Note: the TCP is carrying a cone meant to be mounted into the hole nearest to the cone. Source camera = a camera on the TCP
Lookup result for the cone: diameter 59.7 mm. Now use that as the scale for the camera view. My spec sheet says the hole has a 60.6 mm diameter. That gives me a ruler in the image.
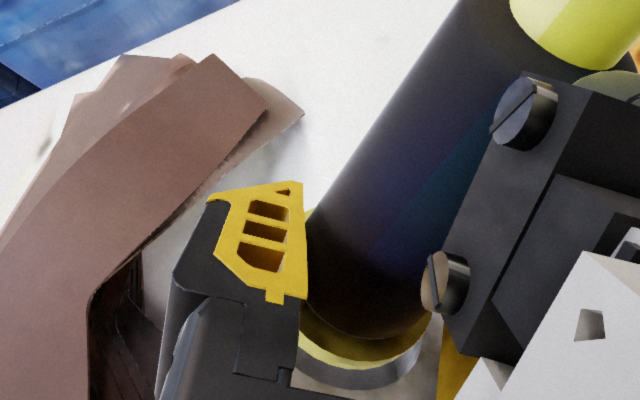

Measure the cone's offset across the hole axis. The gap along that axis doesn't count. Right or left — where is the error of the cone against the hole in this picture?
Left

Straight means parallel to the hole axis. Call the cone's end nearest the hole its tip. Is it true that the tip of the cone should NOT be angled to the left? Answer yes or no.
yes

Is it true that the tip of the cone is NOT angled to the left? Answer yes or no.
no

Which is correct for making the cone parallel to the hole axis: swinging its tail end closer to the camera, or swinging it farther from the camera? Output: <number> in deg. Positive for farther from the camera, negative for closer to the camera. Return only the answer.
+16

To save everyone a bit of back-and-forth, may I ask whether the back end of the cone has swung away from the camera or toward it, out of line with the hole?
Toward
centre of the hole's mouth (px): [344, 317]
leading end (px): [348, 285]
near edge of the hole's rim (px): [321, 383]
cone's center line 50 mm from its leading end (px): [407, 214]
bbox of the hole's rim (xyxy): [265, 260, 421, 390]
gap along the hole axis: 16.2 mm
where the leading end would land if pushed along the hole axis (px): [338, 313]
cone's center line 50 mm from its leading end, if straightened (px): [388, 172]
